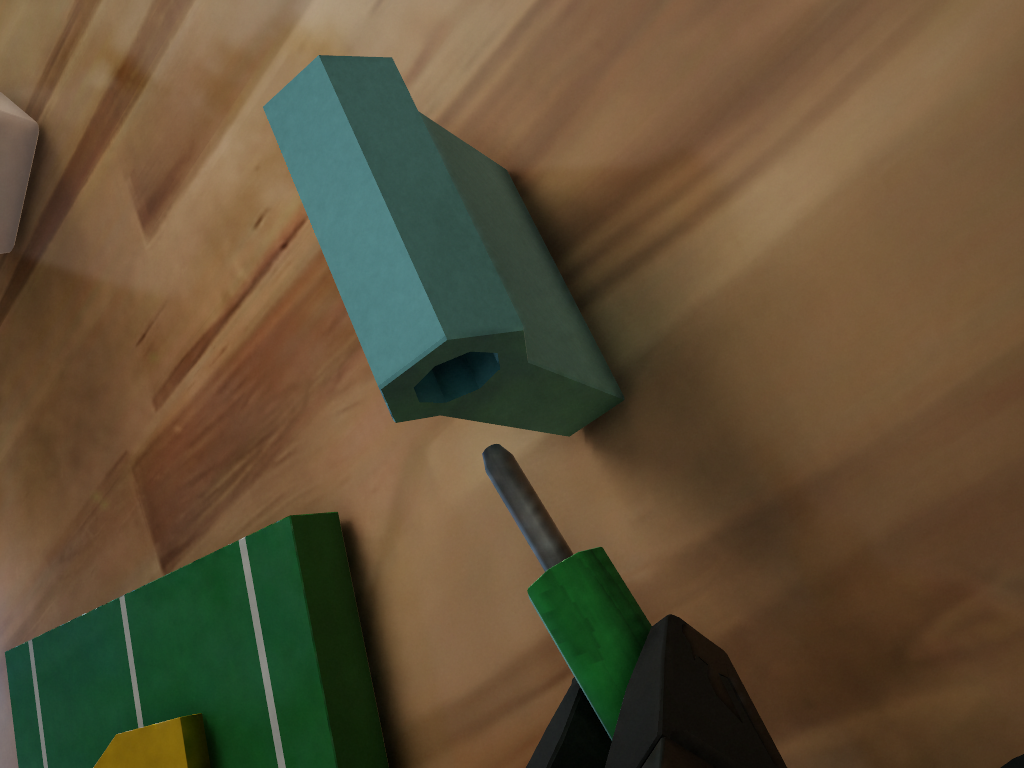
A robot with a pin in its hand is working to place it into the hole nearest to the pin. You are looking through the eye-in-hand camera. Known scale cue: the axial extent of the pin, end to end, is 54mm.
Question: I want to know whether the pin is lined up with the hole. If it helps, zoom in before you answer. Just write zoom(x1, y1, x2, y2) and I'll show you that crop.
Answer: zoom(260, 188, 840, 768)
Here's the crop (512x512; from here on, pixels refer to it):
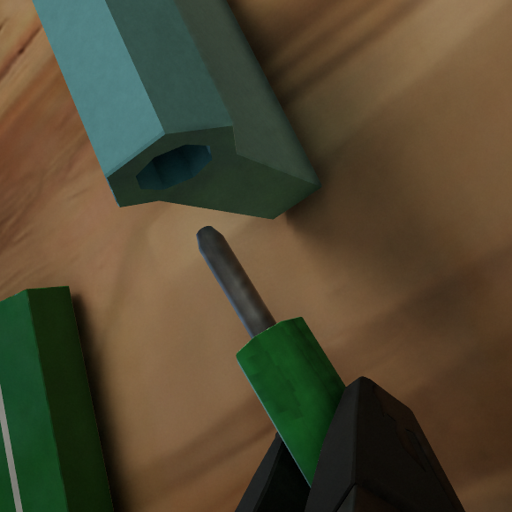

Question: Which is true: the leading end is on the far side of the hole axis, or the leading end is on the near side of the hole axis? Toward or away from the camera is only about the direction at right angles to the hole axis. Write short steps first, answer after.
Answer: Leading end at x=203, y=230, hole at x=174, y=167
Gap along the axis ≈ 9.0 mm
Pushed straight in, it lands at x=184, y=188
Its miss has a component of 22.7 px to the far side
Scale that way ≈ 2.3 px/mm
Offset = 22.7 / 2.3 = 9.9 mm
So: Far side

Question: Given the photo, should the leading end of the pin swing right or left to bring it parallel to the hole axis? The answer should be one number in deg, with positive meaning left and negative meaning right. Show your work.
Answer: Leading end at x=203, y=230
30 mm back along its center line: x=289, y=372
If it were straight, that would be at x=271, y=381
The difference has a component of 20.0 px right
At about 5.94 px/mm, that's 20.0 / 5.94 = 3.4 mm
Its back end leans asin(3.4 / 30) = 7° that way, so its leading end points left
So: -7

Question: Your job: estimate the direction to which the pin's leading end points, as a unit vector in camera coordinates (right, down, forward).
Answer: [-0.49, -0.78, 0.40]

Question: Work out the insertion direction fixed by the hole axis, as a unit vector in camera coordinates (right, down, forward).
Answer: [-0.39, -0.83, 0.40]

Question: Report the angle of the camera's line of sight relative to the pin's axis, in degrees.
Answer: 69 deg
